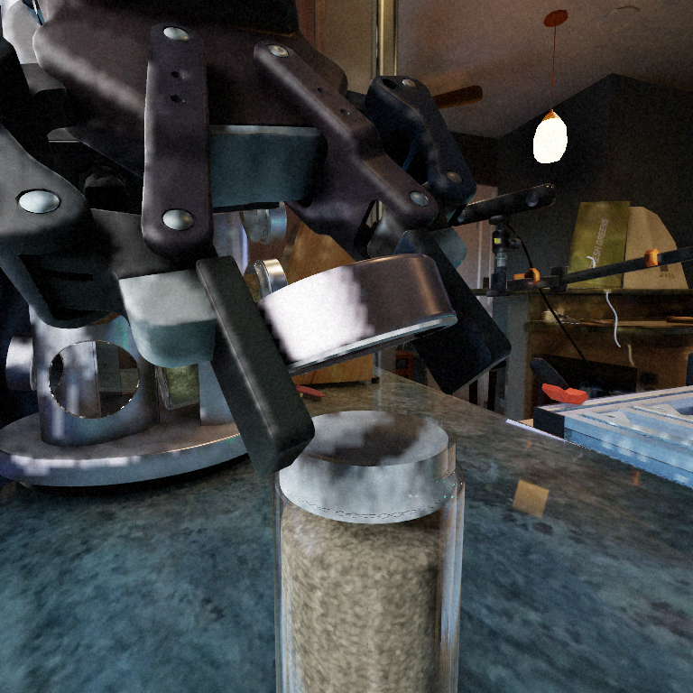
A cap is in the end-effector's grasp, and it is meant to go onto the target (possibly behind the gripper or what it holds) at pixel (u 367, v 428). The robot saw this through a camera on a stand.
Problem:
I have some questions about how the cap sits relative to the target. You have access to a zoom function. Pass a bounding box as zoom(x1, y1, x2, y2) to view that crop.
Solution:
zoom(210, 220, 550, 560)
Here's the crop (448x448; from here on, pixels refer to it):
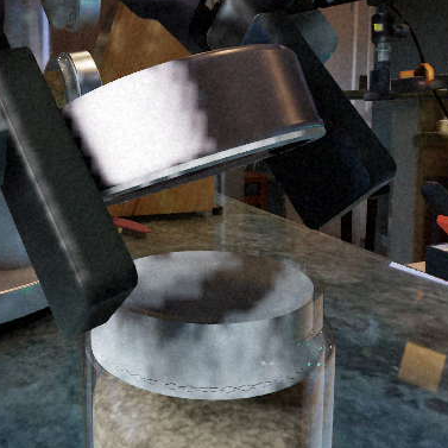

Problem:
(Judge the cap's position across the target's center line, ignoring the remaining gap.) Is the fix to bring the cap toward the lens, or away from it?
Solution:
Away from the lens, 2.1 mm.

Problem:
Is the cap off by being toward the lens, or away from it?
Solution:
Toward the lens, 2.1 mm.

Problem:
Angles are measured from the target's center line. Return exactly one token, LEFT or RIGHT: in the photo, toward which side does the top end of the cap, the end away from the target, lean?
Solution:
LEFT

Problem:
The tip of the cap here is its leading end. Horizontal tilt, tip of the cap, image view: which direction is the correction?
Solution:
Left

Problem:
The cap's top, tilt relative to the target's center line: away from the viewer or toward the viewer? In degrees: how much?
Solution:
10° away
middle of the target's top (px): (206, 273)
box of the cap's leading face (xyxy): [64, 134, 327, 216]
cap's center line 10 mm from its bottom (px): (177, 120)
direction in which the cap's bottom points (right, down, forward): [0.30, 0.95, -0.07]
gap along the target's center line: 17.5 mm
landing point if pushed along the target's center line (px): (195, 277)
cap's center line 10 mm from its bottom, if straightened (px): (194, 117)
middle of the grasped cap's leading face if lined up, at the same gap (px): (206, 175)
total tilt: 20°
